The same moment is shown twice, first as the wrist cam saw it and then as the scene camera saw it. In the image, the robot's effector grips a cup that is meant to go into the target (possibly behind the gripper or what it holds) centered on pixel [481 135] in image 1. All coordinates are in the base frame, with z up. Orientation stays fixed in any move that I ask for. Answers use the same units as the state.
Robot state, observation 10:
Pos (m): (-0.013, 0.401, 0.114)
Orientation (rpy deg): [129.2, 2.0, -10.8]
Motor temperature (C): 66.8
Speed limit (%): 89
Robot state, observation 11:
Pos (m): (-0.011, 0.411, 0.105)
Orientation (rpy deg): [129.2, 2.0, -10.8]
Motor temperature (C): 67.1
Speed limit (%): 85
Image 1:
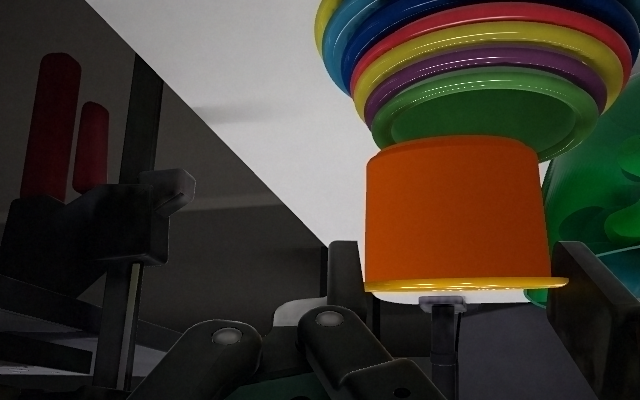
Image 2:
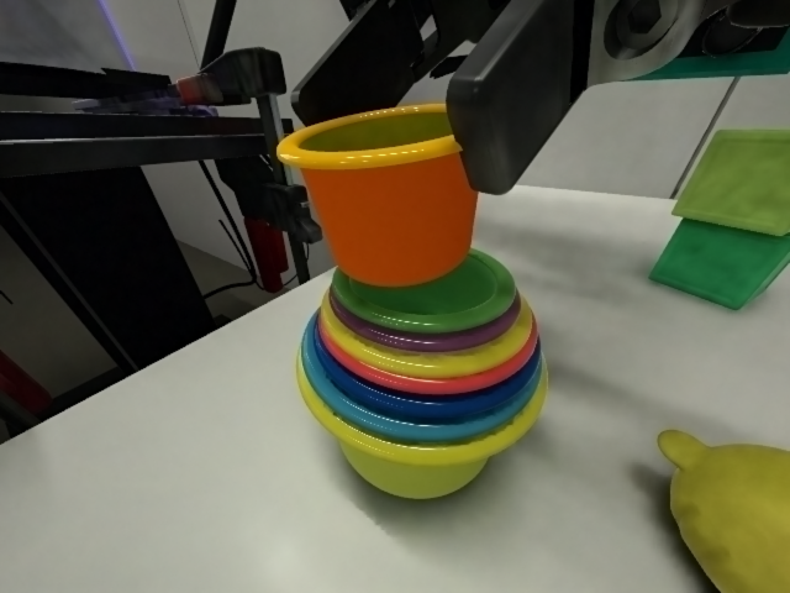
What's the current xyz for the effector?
(-0.011, 0.411, 0.105)
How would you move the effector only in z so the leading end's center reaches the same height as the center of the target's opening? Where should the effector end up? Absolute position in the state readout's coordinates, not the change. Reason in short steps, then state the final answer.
Now at (-0.011, 0.411, 0.105)
Move by (0.000, 0.000, -0.005)
x: -0.011 + 0.000 = -0.011
y: 0.411 + 0.000 = 0.411
z: 0.105 - 0.005 = 0.100
So: (-0.011, 0.411, 0.100)
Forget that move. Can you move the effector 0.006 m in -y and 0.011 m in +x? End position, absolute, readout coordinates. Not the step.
(0.000, 0.405, 0.105)
